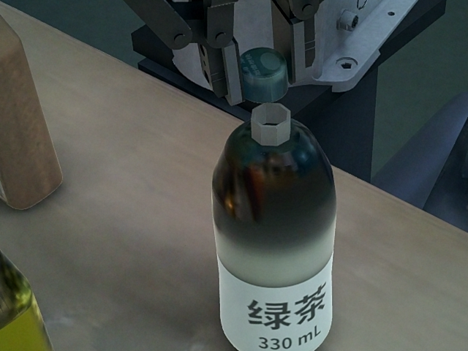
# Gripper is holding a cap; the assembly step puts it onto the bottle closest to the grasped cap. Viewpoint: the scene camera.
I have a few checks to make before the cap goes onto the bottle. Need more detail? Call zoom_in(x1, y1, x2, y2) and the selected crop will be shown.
zoom_in(230, 30, 340, 140)
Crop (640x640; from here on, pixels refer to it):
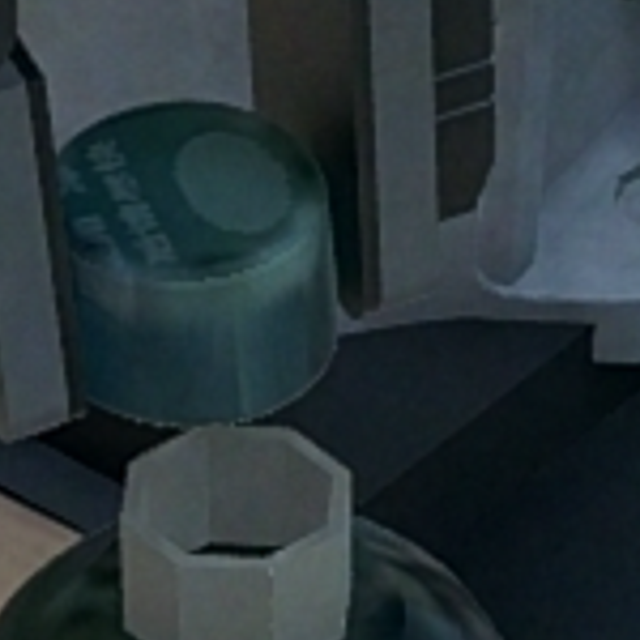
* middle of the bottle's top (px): (235, 496)
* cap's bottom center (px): (195, 337)
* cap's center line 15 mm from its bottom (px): (182, 190)
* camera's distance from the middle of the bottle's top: 46.7 cm
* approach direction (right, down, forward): [0.05, 0.73, 0.68]
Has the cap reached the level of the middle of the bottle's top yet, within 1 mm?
no
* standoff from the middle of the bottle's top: 17.7 mm
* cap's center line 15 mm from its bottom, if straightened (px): (190, 186)
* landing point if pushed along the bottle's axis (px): (201, 505)
